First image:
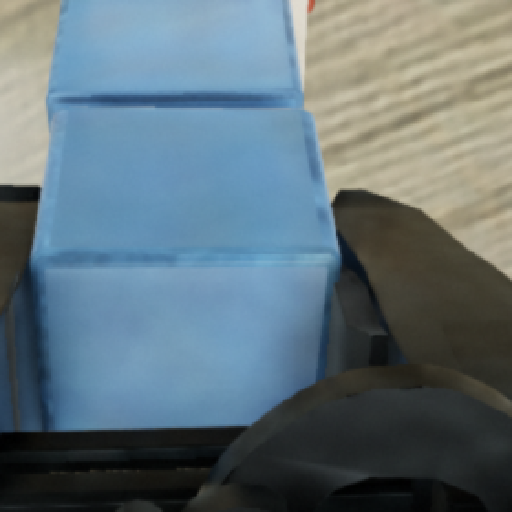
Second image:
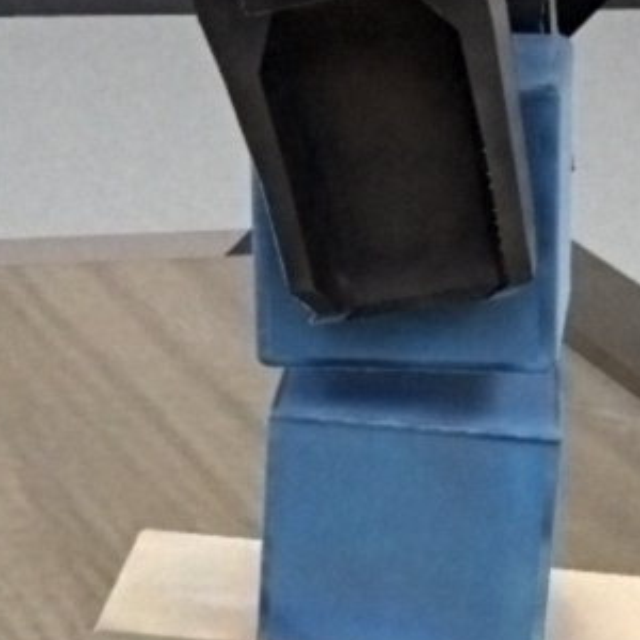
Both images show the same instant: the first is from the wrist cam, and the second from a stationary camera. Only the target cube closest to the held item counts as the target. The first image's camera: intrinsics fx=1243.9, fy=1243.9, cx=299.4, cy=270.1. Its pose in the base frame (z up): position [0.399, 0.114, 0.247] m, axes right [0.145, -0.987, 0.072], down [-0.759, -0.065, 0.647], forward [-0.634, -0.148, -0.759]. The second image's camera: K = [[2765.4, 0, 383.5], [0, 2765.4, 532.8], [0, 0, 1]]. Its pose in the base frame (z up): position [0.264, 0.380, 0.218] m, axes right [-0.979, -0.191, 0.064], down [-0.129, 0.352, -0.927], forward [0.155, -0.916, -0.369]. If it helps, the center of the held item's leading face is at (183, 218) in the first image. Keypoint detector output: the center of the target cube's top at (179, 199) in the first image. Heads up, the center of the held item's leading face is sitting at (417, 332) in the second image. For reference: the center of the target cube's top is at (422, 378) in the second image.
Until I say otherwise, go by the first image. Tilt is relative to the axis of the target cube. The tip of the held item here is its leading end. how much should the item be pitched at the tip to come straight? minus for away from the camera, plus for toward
+4°

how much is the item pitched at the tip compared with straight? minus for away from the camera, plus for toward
-4°

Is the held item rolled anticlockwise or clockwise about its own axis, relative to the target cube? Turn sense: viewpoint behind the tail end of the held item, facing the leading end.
clockwise

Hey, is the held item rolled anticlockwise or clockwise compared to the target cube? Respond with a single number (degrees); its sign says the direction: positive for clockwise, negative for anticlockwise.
3

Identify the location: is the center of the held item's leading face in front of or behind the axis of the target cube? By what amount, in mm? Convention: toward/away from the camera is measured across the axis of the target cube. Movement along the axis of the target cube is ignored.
in front, 1 mm

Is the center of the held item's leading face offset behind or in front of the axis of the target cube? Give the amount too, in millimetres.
in front, 1 mm

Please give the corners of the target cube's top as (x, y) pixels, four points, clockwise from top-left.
(41, 95), (305, 91), (298, 289), (66, 295)

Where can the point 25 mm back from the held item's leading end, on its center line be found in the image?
(185, 354)

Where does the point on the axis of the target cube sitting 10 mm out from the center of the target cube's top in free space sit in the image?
(178, 251)

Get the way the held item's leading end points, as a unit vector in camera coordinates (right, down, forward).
[-0.08, -0.59, 0.80]

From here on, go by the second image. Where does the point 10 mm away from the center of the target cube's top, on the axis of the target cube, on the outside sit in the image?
(429, 287)

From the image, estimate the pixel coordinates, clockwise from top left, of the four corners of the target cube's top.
(295, 324), (567, 347), (563, 437), (264, 412)

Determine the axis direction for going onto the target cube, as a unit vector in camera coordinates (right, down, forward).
[-0.06, 0.93, 0.37]

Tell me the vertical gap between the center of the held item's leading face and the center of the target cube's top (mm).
5 mm

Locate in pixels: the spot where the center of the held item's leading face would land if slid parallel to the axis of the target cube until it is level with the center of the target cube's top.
(414, 376)

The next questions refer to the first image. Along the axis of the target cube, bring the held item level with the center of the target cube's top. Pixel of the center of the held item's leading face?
(183, 193)

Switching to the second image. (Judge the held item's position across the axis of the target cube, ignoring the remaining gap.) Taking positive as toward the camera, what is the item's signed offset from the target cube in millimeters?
-1 mm
